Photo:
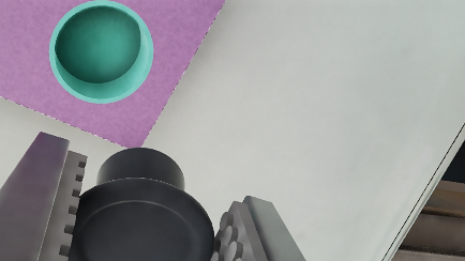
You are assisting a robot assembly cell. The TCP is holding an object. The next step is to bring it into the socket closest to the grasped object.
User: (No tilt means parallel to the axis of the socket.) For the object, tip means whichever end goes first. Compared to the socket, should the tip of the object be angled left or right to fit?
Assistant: Left.
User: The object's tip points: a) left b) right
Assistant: b
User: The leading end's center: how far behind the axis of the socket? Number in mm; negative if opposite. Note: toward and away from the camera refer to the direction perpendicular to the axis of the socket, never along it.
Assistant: +14.8
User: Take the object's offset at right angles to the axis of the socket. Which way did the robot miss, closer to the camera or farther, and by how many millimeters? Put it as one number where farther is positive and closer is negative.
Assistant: +14.8 mm
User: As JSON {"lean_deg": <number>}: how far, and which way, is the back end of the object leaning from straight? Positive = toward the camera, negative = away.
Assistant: {"lean_deg": -2}
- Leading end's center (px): (140, 183)
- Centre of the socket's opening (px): (102, 54)
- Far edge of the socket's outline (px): (115, 96)
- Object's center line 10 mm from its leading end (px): (138, 218)
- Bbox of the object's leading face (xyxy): [96, 146, 184, 216]
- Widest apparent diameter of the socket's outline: 94 px
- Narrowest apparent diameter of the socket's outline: 93 px
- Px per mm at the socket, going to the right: 4.6
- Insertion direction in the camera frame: [-0.18, -0.53, 0.83]
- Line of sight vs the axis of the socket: 18°
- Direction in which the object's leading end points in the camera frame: [0.02, -0.62, 0.79]
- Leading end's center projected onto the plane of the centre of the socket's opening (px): (118, 114)
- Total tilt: 13°
